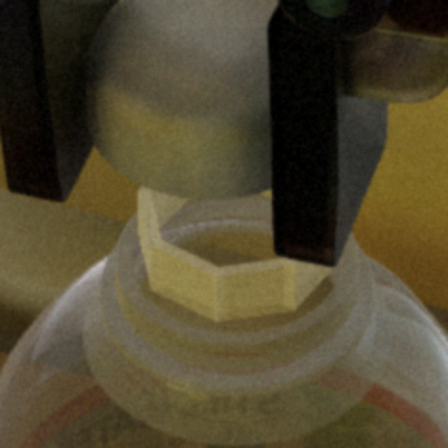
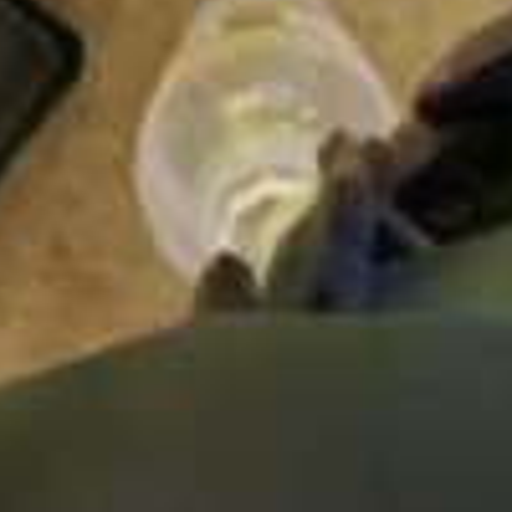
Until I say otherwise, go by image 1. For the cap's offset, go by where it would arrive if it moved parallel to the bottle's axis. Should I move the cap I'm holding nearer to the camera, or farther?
I should move it nearer.

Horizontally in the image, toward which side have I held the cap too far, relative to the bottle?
The left.

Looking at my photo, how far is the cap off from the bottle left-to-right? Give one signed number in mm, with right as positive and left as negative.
-3 mm

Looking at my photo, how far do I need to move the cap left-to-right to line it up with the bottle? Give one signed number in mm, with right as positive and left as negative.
+3 mm
